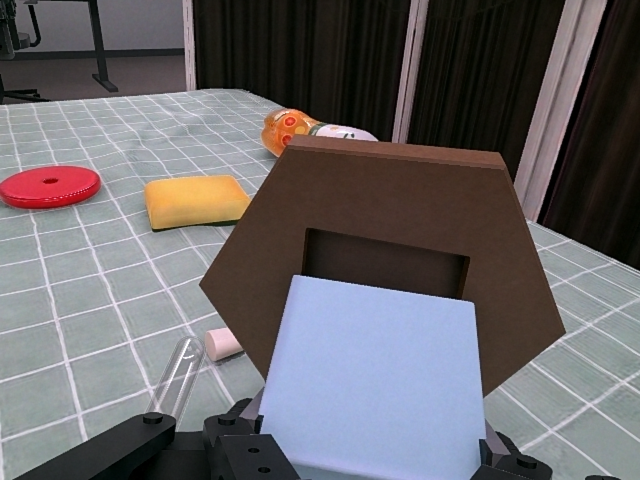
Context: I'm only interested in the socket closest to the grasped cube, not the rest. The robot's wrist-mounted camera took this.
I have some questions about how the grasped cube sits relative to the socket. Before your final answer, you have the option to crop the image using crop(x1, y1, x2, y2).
crop(230, 120, 590, 480)
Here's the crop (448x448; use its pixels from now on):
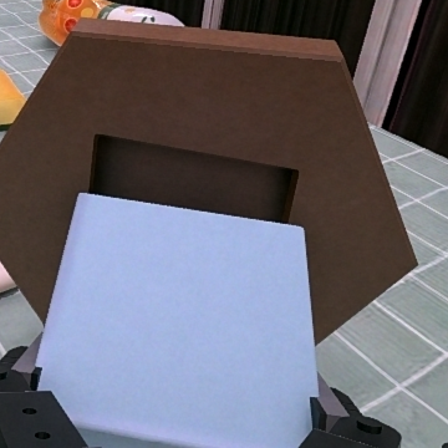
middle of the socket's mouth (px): (179, 234)
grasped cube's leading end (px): (177, 273)
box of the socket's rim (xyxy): [78, 133, 303, 325]
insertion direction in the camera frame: [0.15, -0.47, 0.87]
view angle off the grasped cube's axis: 55 deg
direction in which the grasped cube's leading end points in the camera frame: [0.16, -0.68, 0.72]
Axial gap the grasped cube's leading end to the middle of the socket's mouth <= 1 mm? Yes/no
no
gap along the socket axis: 17 mm
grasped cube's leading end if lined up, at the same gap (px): (176, 264)
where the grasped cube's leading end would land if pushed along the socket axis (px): (180, 243)
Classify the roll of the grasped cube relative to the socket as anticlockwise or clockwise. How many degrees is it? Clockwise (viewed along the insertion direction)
anticlockwise, 1 deg
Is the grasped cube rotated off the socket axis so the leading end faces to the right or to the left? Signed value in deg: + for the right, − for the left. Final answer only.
0
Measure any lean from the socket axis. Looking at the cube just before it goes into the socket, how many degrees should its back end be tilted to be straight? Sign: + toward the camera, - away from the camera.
+15°
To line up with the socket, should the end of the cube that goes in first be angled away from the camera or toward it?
away
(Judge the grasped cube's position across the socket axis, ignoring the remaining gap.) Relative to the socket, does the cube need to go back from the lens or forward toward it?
Forward toward the lens, 4 mm.
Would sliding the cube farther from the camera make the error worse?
Yes
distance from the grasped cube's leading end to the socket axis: 4 mm
